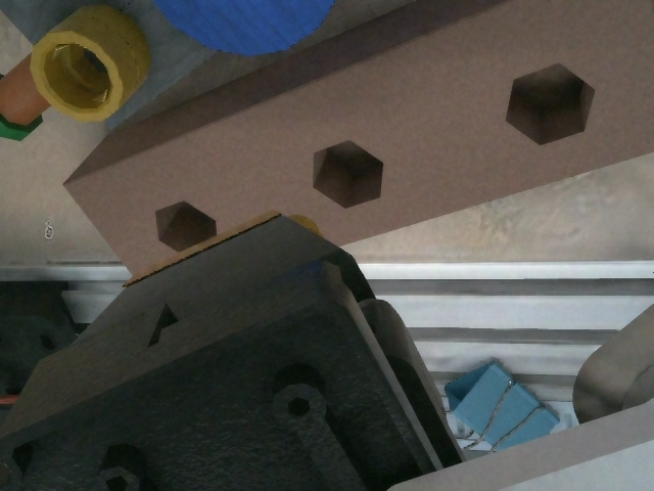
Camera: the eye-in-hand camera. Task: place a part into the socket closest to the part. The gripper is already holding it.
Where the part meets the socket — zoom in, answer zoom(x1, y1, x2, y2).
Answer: zoom(250, 70, 470, 290)
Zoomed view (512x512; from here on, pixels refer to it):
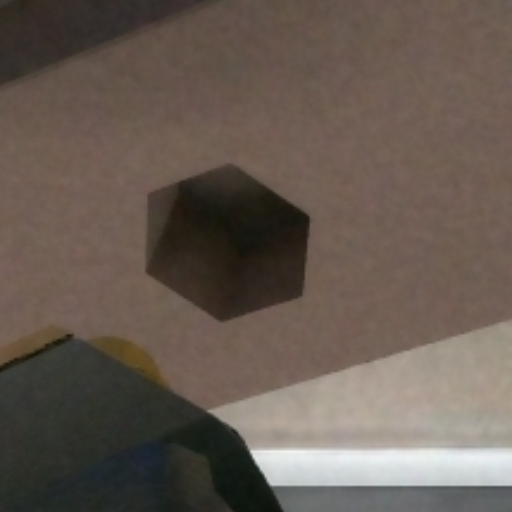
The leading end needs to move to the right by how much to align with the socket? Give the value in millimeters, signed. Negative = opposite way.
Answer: 8.9
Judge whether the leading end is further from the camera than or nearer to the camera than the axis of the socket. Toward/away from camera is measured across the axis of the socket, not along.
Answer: Nearer
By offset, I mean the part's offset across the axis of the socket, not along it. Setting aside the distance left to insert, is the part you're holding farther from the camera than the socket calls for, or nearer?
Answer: Nearer
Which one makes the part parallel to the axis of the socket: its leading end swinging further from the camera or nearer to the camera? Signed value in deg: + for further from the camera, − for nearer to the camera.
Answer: -14.1
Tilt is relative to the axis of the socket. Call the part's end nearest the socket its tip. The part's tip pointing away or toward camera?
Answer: away
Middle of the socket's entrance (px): [226, 245]
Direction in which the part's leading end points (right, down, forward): [0.01, -0.43, 0.90]
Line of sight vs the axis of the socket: 33.1°
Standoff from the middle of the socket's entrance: 46.5 mm
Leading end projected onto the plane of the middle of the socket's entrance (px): [178, 209]
